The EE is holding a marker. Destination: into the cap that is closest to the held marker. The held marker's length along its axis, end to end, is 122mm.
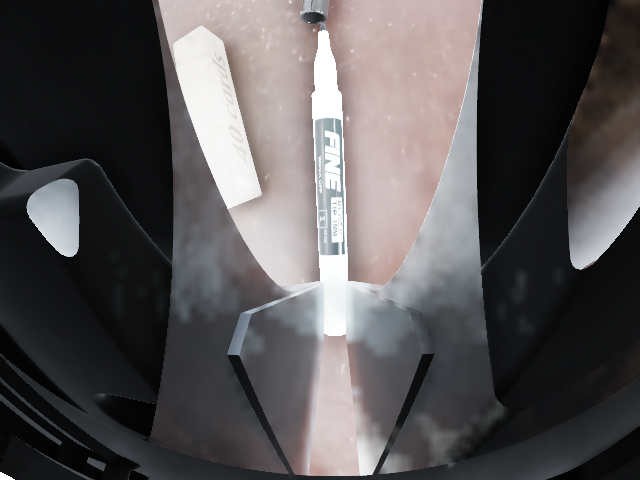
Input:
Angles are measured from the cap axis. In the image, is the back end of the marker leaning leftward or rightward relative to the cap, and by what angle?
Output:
Rightward, 7°
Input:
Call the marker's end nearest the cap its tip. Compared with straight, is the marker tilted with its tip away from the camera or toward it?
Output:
It's tilted with its tip away from the camera.
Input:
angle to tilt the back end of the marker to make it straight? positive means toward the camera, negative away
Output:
-5°
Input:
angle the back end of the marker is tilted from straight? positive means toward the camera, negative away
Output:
+5°
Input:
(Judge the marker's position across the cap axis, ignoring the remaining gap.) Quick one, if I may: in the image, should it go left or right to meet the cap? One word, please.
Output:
left
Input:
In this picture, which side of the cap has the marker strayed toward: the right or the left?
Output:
It has strayed toward the right.
